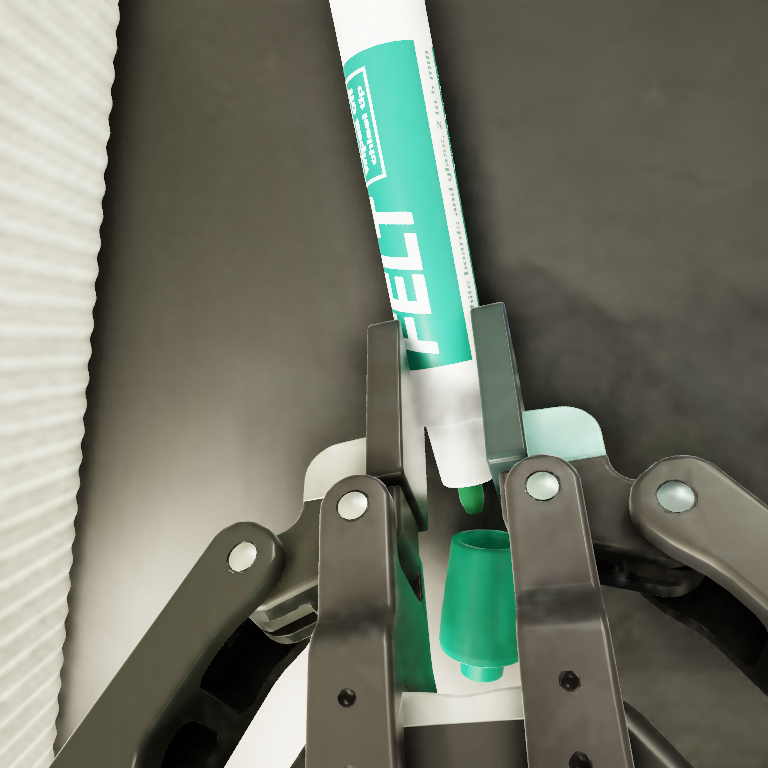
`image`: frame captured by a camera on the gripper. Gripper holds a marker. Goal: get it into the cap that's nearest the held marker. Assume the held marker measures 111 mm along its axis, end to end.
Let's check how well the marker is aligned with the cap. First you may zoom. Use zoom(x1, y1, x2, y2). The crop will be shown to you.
zoom(300, 340, 600, 640)
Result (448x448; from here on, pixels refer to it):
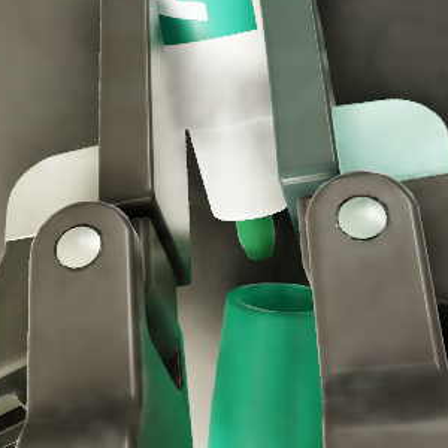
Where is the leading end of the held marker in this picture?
(261, 257)
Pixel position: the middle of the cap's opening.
(284, 298)
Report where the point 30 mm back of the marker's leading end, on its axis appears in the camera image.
(221, 51)
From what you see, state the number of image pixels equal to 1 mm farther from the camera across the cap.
2.0
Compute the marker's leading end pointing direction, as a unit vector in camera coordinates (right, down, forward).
[0.20, 0.98, 0.09]
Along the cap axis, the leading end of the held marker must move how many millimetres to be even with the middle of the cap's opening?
5.2 mm
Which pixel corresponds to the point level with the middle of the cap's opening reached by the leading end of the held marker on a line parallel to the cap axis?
(259, 293)
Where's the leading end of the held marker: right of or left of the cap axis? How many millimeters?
left, 3.5 mm
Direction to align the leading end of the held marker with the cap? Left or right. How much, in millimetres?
right, 3.5 mm
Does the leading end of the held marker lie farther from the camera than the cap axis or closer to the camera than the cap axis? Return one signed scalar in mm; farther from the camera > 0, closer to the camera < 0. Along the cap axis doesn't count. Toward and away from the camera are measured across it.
1.4
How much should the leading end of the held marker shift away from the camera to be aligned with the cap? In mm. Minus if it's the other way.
-1.4
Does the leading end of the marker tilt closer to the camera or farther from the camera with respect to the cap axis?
farther
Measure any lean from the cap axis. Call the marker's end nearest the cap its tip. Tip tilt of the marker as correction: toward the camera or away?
As correction, the tip should be tilted 3° toward the camera.
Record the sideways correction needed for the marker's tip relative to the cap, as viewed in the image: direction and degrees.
Left, 13°
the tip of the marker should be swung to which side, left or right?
left
